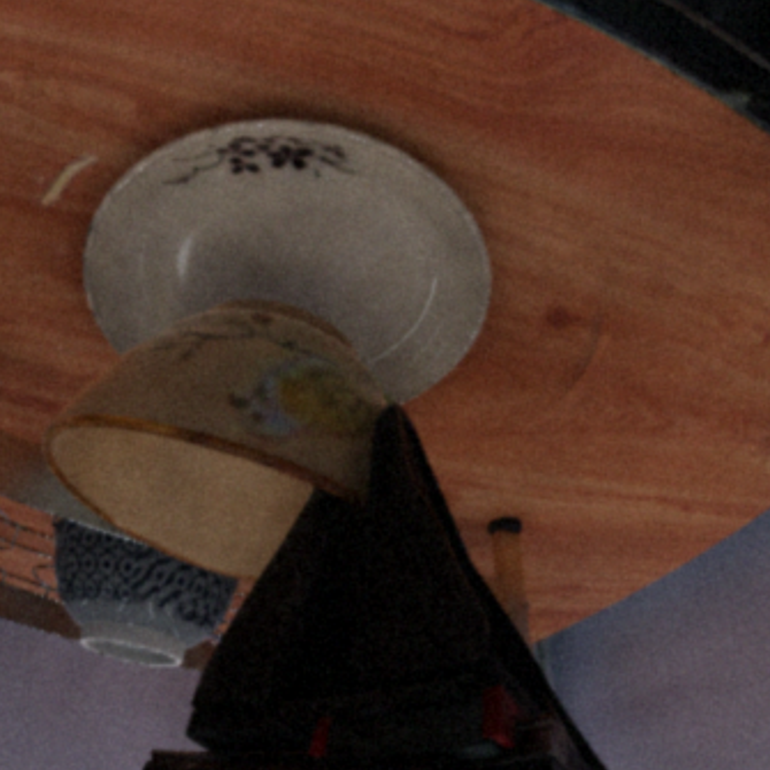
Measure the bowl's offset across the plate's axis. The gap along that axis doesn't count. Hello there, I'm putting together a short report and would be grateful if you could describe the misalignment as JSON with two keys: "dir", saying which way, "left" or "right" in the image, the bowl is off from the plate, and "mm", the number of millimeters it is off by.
{"dir": "left", "mm": 2}
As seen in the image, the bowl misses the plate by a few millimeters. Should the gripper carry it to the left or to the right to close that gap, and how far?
To the right, 2 mm
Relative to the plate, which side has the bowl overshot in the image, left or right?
Left
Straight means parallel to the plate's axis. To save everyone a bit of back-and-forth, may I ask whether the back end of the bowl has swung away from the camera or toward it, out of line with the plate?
Away
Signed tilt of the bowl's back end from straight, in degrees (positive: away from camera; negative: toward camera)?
+5°
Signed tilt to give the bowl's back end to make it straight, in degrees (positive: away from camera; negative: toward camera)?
-5°
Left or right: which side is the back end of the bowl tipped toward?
Left
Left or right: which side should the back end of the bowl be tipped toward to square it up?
Right
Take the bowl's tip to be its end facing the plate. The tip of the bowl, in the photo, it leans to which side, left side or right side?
right
